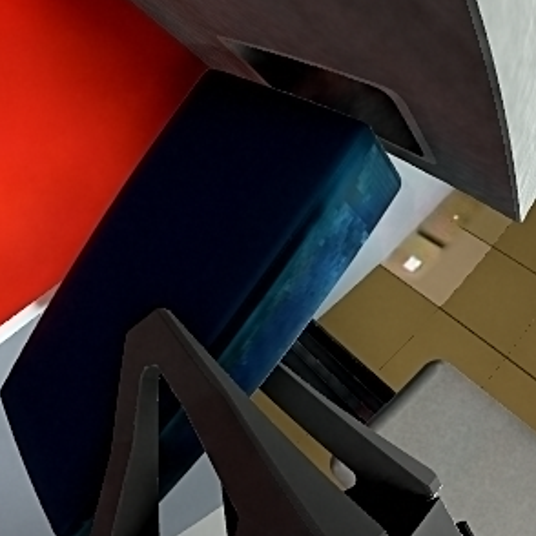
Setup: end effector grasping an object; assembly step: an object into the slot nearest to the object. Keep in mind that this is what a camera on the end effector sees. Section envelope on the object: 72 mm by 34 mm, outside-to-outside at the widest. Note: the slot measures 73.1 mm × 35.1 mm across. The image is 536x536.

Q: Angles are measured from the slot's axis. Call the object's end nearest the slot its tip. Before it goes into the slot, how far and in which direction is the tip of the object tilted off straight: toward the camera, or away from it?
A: 3° away from the camera
